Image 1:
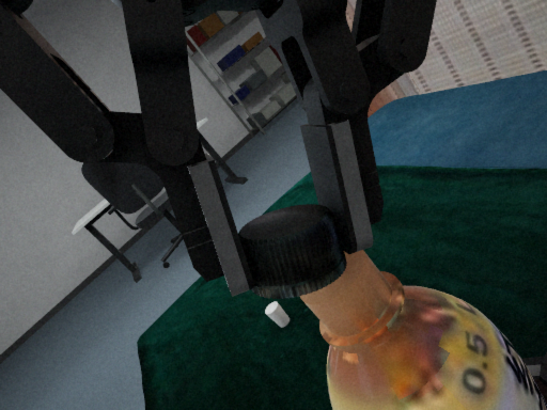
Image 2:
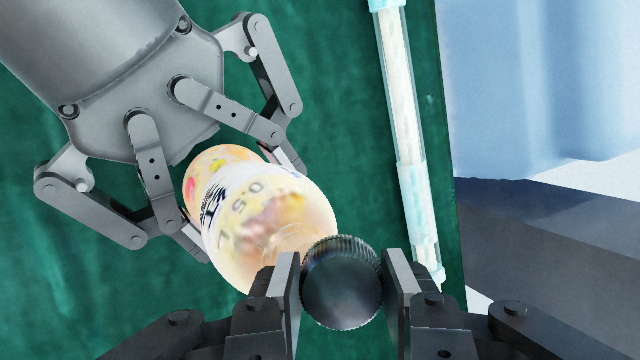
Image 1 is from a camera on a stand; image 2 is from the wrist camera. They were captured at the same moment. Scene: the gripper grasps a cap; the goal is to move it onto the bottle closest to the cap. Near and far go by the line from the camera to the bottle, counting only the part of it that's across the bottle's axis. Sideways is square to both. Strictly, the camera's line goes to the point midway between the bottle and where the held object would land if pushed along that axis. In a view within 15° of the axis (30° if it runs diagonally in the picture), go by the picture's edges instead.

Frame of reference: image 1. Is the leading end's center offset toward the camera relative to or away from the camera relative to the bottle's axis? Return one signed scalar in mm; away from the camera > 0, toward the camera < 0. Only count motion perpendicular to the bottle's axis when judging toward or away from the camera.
-2
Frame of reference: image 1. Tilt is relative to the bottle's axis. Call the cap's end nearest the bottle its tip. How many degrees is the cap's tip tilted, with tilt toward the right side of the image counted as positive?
-23°
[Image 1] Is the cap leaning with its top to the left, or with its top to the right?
Top to the right
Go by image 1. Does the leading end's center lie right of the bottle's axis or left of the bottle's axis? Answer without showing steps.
left
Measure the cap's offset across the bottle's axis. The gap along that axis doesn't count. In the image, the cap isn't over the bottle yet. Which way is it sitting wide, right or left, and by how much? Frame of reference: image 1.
Left, 8 mm
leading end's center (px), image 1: (297, 272)
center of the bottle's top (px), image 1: (331, 273)
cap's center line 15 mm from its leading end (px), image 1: (285, 226)
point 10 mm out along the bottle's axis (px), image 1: (312, 250)
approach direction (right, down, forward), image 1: [0.61, 0.73, 0.31]
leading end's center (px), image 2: (340, 272)
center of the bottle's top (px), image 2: (312, 272)
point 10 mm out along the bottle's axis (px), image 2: (322, 282)
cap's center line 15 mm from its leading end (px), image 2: (341, 290)
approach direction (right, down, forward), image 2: [-0.38, -0.17, 0.91]
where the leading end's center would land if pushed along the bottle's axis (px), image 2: (331, 264)
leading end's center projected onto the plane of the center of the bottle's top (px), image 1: (314, 291)
